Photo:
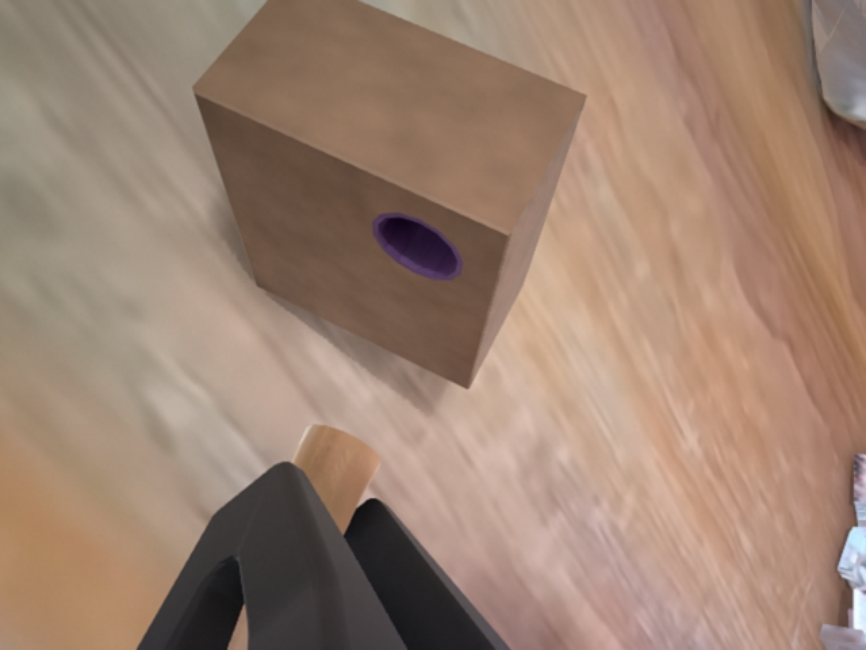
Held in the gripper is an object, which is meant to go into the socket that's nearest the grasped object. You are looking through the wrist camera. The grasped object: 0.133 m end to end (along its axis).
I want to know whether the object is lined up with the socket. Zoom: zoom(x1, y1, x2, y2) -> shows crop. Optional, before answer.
zoom(250, 160, 680, 590)
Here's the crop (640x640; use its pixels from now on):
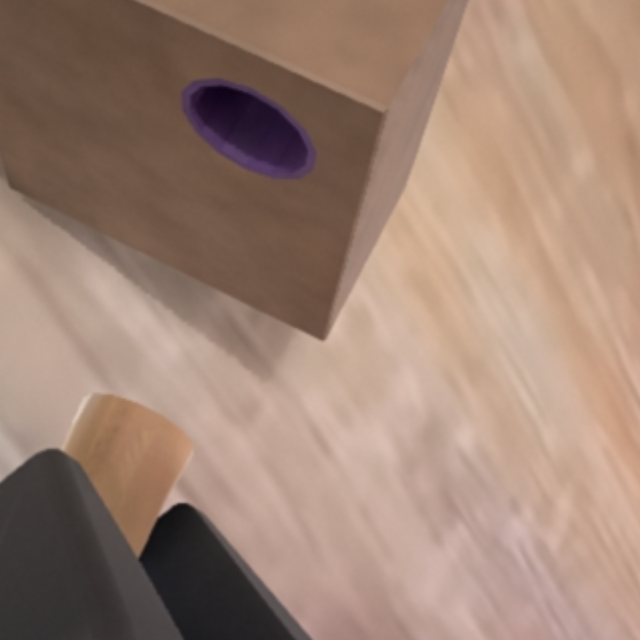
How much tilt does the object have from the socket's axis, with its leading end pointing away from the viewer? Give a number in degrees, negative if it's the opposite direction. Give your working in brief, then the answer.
If it were straight, the object would be seen about 77° from end-on
It's seen about 72° from end-on
Its rear end leans 77 - 72 = 5° toward the viewer, so its leading end points away from the viewer
So: 5
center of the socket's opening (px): (247, 131)
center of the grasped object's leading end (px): (138, 425)
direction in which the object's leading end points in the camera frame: [0.38, -0.79, 0.48]
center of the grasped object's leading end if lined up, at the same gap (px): (85, 395)
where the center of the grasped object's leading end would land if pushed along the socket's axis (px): (294, 157)
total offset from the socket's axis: 5.9 mm
